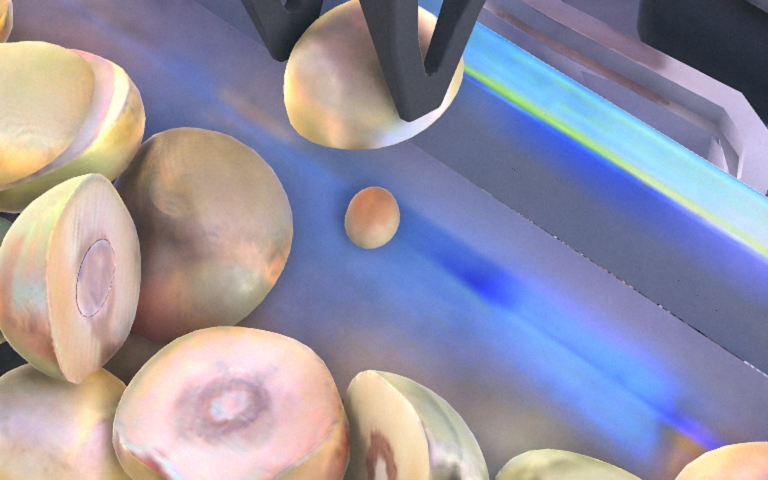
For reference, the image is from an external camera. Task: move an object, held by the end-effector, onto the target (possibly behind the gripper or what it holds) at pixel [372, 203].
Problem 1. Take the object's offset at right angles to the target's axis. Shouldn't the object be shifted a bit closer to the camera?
Yes

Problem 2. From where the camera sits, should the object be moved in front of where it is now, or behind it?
in front

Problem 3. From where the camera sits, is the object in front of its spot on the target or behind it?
behind

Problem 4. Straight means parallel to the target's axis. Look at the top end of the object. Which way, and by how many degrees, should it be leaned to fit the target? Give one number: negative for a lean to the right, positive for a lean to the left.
-14°

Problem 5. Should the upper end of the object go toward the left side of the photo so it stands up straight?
No

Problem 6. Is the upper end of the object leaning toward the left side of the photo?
Yes

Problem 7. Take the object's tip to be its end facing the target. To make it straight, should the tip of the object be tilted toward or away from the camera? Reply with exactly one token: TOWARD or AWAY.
AWAY

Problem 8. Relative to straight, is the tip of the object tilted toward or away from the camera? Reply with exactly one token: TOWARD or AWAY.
TOWARD

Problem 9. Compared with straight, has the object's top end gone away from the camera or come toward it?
Away

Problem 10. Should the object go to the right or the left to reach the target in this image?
The left

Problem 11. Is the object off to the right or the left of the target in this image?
The right

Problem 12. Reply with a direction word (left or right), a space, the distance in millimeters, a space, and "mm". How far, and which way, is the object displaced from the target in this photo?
right 1.4 mm
